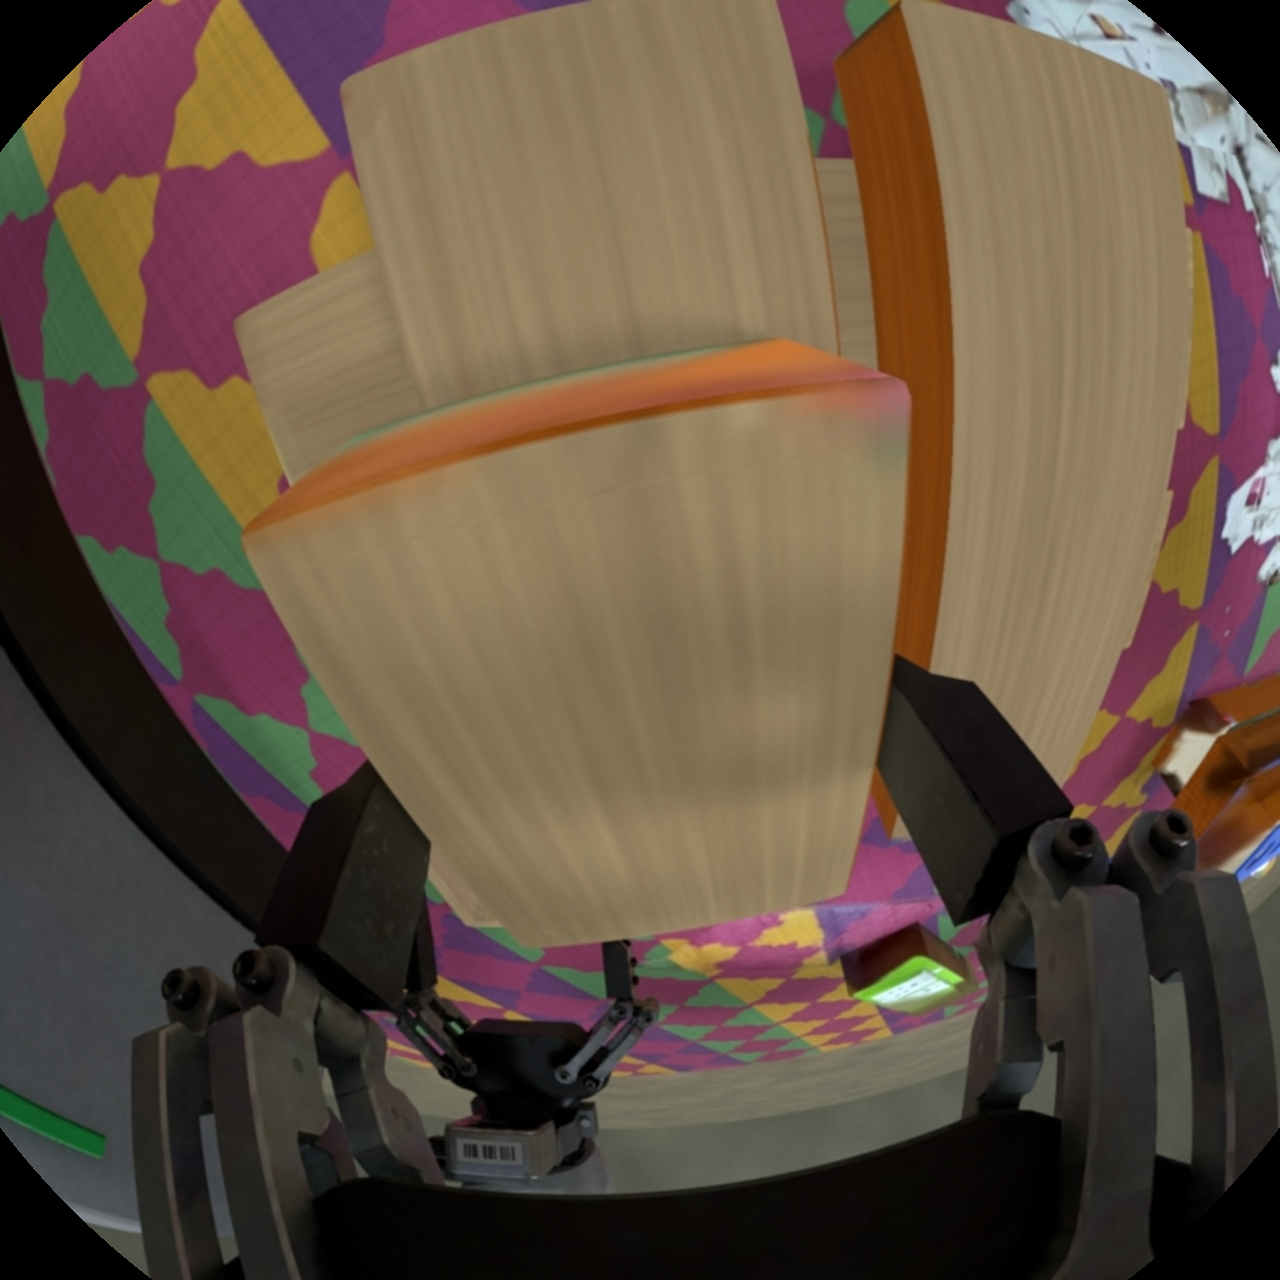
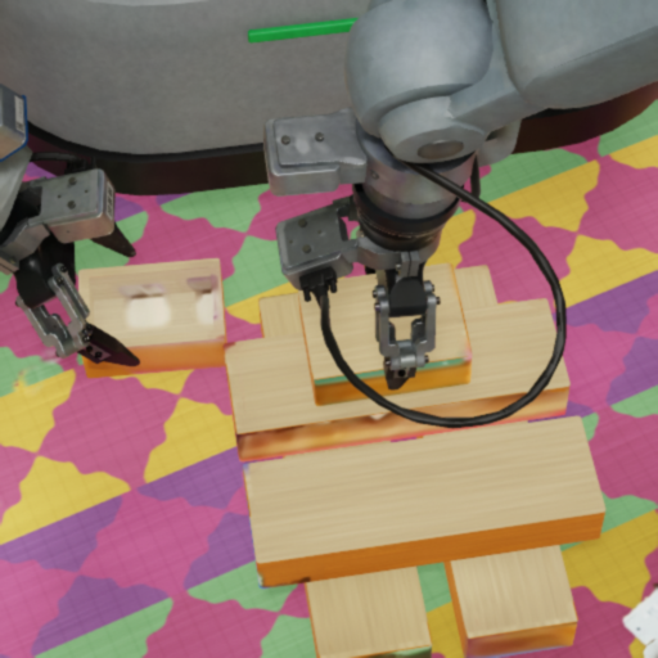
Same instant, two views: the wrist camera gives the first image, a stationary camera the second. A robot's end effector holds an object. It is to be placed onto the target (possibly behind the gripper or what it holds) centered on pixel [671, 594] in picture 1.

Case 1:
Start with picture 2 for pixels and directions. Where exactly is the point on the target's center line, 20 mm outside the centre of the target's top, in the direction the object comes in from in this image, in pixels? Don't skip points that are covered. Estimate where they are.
(395, 349)
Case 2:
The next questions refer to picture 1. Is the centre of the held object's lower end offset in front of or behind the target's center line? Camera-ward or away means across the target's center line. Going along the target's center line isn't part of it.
Behind
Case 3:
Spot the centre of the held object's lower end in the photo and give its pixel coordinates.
(626, 642)
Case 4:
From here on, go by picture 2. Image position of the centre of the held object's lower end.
(384, 348)
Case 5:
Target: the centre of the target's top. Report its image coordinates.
(395, 364)
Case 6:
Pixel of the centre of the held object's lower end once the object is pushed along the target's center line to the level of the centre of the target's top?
(384, 353)
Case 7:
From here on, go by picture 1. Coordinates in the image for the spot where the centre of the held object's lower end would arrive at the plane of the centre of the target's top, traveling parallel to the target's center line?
(625, 625)
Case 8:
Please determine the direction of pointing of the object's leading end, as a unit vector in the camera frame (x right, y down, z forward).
[-0.08, -0.59, 0.81]
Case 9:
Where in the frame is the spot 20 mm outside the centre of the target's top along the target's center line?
(679, 651)
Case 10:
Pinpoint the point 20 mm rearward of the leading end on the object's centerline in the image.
(633, 708)
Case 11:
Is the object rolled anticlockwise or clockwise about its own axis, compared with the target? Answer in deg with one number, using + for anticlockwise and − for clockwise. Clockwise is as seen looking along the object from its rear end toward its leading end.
0
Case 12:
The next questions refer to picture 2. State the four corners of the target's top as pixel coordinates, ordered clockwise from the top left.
(221, 342), (547, 296), (571, 386), (235, 435)
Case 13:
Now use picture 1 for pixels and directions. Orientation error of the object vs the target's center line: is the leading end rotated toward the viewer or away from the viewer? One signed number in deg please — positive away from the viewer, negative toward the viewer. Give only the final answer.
-1
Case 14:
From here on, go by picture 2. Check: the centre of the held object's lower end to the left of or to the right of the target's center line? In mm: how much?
7.7 mm left
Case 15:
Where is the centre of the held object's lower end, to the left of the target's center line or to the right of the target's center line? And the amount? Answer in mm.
7.7 mm left
